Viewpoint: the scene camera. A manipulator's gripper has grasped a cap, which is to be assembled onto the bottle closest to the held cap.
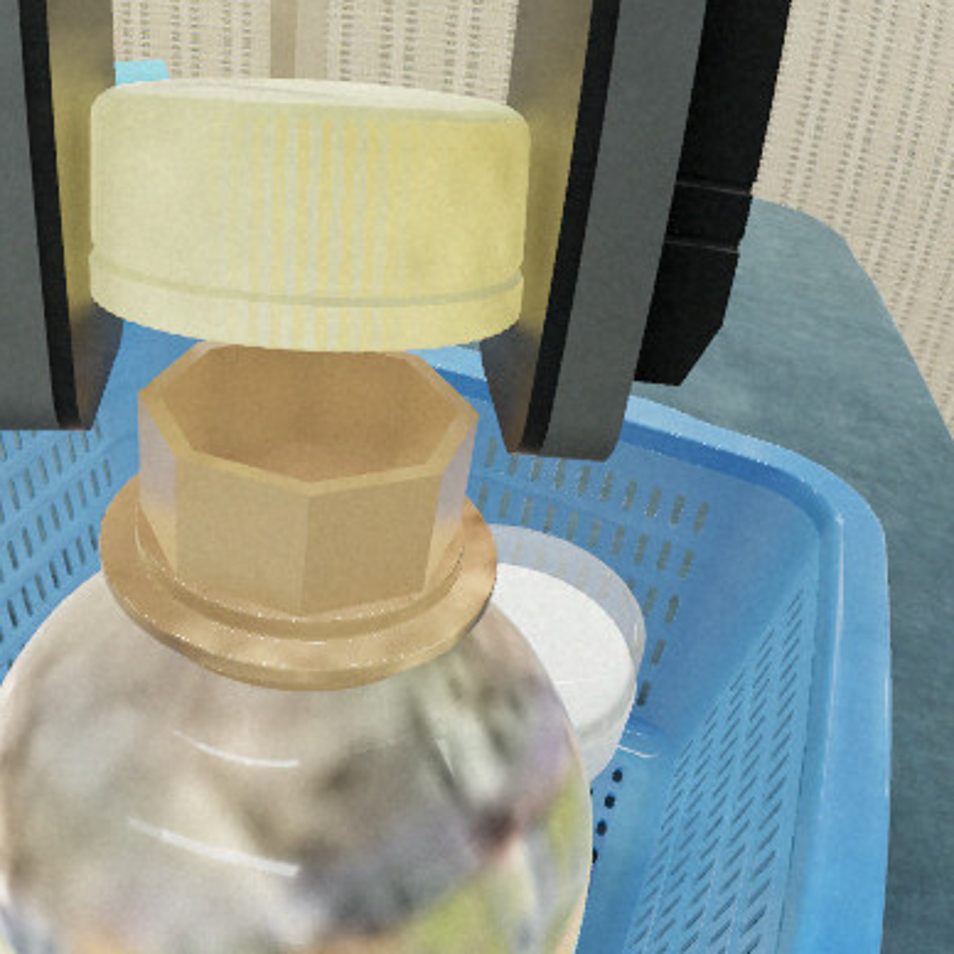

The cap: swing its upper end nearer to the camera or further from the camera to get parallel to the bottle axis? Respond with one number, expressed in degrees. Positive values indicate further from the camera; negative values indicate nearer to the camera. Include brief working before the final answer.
Bottom at [305, 289]
10 mm back along its center line: [311, 150]
If it were straight, that would be at [313, 155]
The difference has a component of 6.0 px further from the camera
At about 3.91 px/mm, that's 6.0 / 3.91 = 1.5 mm
Its upper end leans asin(1.5 / 10) = 9° that way, so its bottom points nearer to the camera
Final answer: -9
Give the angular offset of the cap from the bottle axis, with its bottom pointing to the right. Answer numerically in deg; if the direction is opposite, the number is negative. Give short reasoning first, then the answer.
Bottom at [305, 289]
10 mm back along its center line: [311, 150]
If it were straight, that would be at [313, 155]
The difference has a component of 2.4 px to the left
At about 14.82 px/mm, that's 2.4 / 14.82 = 0.2 mm
Its upper end leans asin(0.2 / 10) = 1° that way, so its bottom points to the right
Final answer: 1
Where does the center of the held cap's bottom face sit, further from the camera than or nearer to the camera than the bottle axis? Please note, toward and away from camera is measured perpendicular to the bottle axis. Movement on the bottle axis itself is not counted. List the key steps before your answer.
Bottom at [305, 289], bottle at [308, 401]
Gap along the axis ≈ 8.1 mm
Pushed straight on, it lands at [298, 389]
Its miss has a component of 11.6 px further from the camera
Scale that way ≈ 6.39 px/mm
Offset = 11.6 / 6.39 = 1.8 mm
Final answer: Further
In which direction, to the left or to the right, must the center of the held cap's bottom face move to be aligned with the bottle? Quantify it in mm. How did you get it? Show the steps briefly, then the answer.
Bottom at [305, 289], bottle at [308, 401]
Gap along the axis ≈ 8.1 mm
Pushed straight on, it lands at [298, 389]
Its miss has a component of 10.4 px to the left
Scale that way ≈ 13.55 px/mm
Offset = 10.4 / 13.55 = 0.8 mm
Final answer: Right, 0.8 mm
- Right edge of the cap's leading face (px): [517, 305]
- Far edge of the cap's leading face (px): [309, 246]
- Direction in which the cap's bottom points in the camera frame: [-0.02, 0.85, 0.52]
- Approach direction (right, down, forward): [-0.03, 0.76, 0.65]
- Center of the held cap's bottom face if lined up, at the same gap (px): [315, 300]
